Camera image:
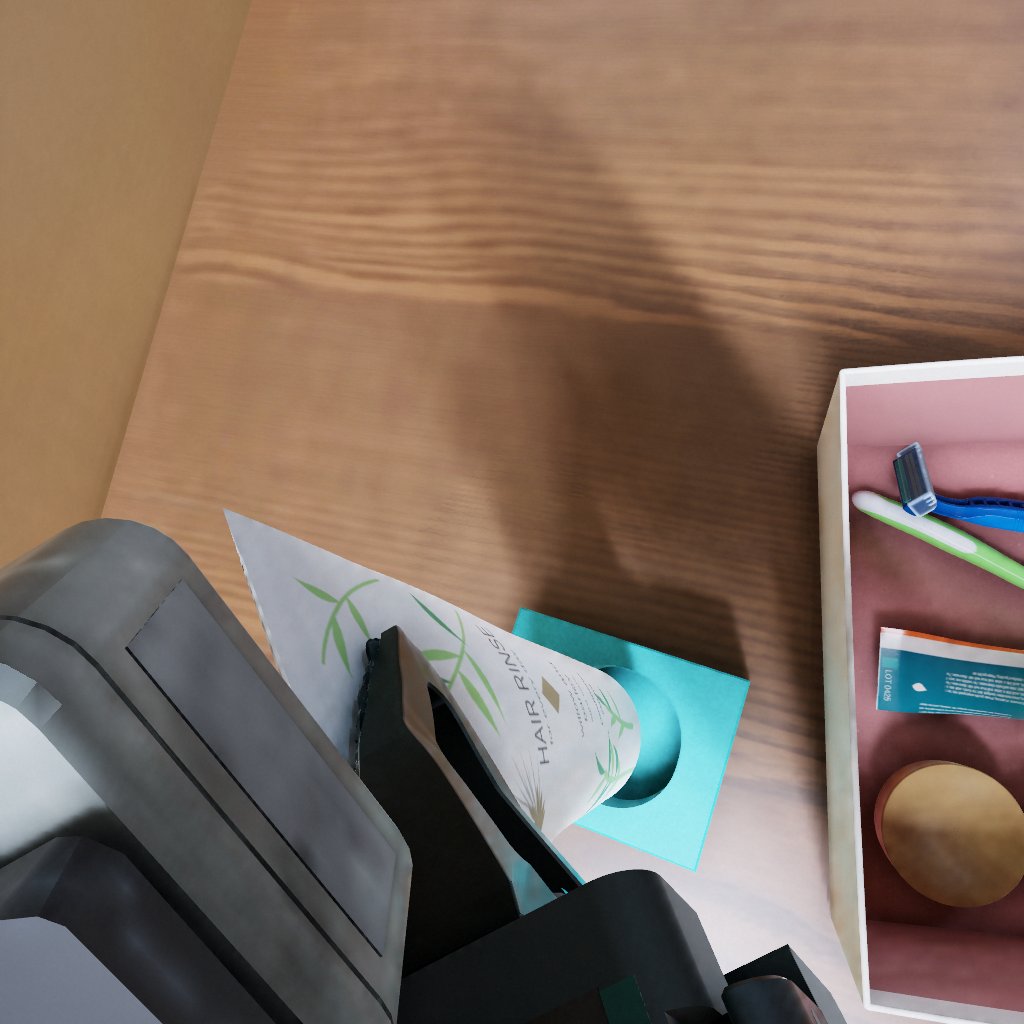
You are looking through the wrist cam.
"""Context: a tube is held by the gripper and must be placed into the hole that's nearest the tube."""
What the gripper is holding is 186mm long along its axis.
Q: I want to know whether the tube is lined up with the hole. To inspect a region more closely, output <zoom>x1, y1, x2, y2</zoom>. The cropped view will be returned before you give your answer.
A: <zoom>410, 510, 780, 880</zoom>
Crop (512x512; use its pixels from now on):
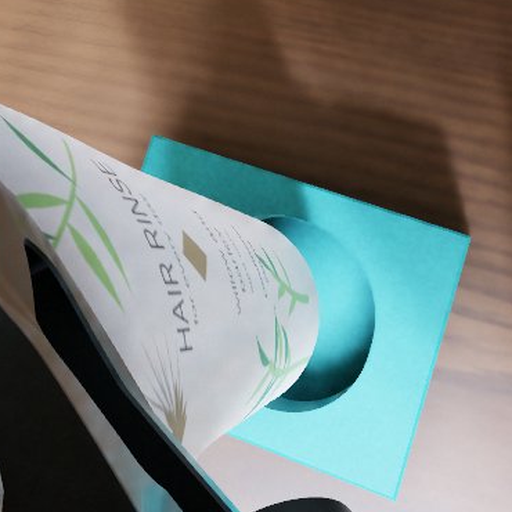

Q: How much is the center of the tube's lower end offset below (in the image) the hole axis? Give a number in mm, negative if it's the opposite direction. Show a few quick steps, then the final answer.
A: Leading end at [226, 310], hole at [281, 311]
Gap along the axis ≈ 20.6 mm
Pushed straight in, it lands at [240, 306]
Its miss has a component of 4.4 px toward the top of the picture
Scale that way ≈ 3.81 px/mm
Offset = 4.4 / 3.81 = 1.2 mm
Final answer: -1.2

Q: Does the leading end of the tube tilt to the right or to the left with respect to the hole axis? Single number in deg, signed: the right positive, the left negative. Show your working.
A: Leading end at [226, 310]
50 mm back along its center line: [174, 306]
If it were straight, that would be at [181, 323]
The difference has a component of 7.9 px to the left
At about 4.51 px/mm, that's 7.9 / 4.51 = 1.8 mm
Its back end leans asin(1.8 / 50) = 2° that way, so its leading end points to the right
Final answer: 2

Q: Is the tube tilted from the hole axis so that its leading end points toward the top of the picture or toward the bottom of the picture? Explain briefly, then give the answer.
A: Leading end at [226, 310]
50 mm back along its center line: [174, 306]
If it were straight, that would be at [181, 323]
The difference has a component of 16.7 px toward the top of the picture
At about 4.78 px/mm, that's 16.7 / 4.78 = 3.5 mm
Its back end leans asin(3.5 / 50) = 4° that way, so its leading end points toward the bottom of the picture
Final answer: Down
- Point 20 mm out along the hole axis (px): [270, 316]
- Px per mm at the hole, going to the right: 3.7
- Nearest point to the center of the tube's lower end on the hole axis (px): [269, 316]
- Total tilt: 4°
